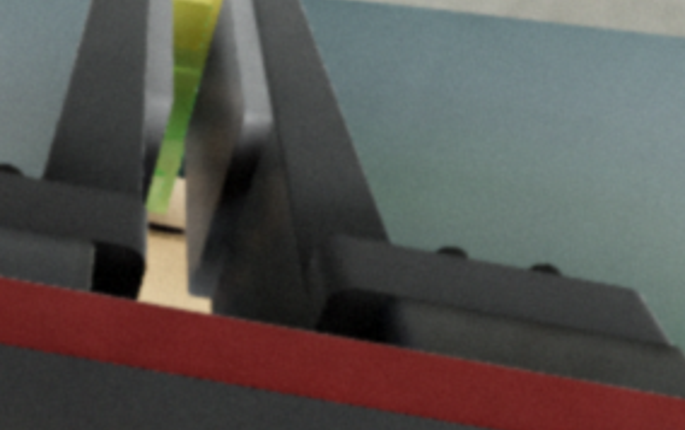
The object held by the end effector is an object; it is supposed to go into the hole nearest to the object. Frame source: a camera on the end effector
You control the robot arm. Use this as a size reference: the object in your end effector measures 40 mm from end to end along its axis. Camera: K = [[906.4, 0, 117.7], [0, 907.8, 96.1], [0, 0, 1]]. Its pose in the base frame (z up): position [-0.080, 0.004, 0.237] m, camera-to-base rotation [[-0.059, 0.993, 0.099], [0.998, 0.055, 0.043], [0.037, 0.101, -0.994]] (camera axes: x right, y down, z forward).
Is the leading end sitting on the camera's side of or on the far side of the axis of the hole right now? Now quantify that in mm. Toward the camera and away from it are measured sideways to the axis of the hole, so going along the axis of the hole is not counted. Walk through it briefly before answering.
Leading end at (139, 210), hole at (153, 226)
Gap along the axis ≈ 1.5 mm
Pushed straight in, it lands at (137, 219)
Its miss has a component of 3.3 px away from the camera
Scale that way ≈ 1.4 px/mm
Offset = 3.3 / 1.4 = 2.4 mm
So: 2.4 mm to the far side
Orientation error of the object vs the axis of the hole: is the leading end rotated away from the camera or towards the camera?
Away
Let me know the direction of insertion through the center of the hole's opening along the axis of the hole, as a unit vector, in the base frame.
[0.99, -0.14, 0.00]
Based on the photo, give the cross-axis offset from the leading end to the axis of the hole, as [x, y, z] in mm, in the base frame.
[0.4, 2.5, 2.7]
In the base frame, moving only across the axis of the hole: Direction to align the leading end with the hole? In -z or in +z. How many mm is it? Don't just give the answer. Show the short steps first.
Move right ≈ 2.8 mm, along [0.14, 0.98, 0.11]
Move away from the camera ≈ -2.4 mm, along [0.02, 0.11, -0.99]
z: 2.8 × 0.11 + -2.4 × -0.99 = 2.7 mm
So: 2.7 mm +z
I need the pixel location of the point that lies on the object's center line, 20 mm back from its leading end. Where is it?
(166, 106)
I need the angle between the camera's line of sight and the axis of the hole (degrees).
77
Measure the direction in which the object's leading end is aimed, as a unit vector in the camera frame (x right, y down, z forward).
[-0.19, 0.84, 0.51]
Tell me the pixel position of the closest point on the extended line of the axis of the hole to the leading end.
(155, 217)
